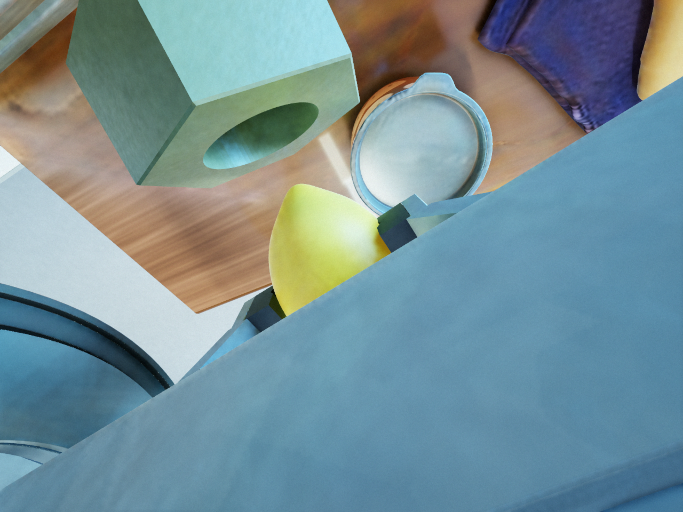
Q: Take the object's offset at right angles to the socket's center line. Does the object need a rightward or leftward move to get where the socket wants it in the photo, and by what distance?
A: Leftward, 2.0 mm
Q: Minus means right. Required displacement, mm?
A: 2.0 mm
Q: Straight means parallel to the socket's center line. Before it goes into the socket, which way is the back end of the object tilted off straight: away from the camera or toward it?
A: The back end is tilted 2° toward the camera.
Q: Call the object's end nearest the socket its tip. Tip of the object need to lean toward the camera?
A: Yes
